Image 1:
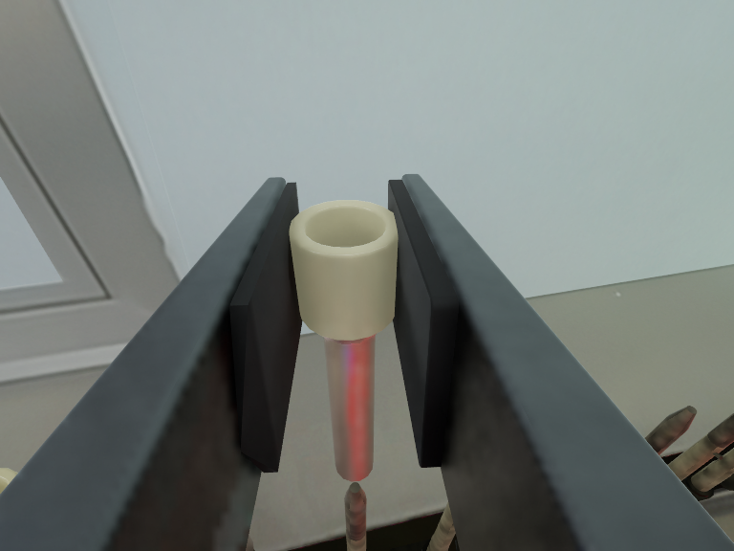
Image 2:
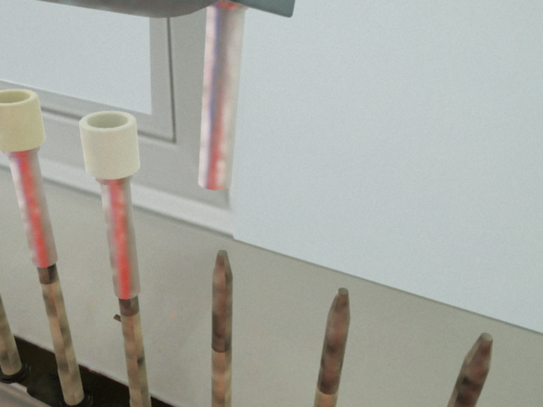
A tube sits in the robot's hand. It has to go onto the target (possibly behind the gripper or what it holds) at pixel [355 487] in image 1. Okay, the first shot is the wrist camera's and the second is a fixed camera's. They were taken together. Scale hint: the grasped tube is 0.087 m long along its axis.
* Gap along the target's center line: 34 mm
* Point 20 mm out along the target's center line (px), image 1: (354, 465)
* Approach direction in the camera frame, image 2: [-0.05, 0.86, 0.51]
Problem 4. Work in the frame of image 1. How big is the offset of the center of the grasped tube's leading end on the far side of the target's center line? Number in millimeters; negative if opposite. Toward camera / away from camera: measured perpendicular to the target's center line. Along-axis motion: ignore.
-5
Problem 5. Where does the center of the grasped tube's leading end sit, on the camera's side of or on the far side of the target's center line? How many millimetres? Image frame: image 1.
Camera's side, 5 mm
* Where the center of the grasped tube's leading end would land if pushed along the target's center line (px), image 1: (355, 500)
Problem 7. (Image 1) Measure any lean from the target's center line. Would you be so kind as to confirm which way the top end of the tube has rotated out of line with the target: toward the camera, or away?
Away
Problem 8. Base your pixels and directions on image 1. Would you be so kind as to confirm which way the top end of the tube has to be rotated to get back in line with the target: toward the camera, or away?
Toward
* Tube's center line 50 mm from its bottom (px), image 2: (224, 41)
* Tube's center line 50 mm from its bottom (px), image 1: (350, 354)
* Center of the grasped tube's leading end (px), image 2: (214, 183)
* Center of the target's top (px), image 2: (222, 252)
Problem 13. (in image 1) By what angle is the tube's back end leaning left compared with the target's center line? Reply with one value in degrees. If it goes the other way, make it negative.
0
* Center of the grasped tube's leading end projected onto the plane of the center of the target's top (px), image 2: (215, 258)
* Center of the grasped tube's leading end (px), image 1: (354, 462)
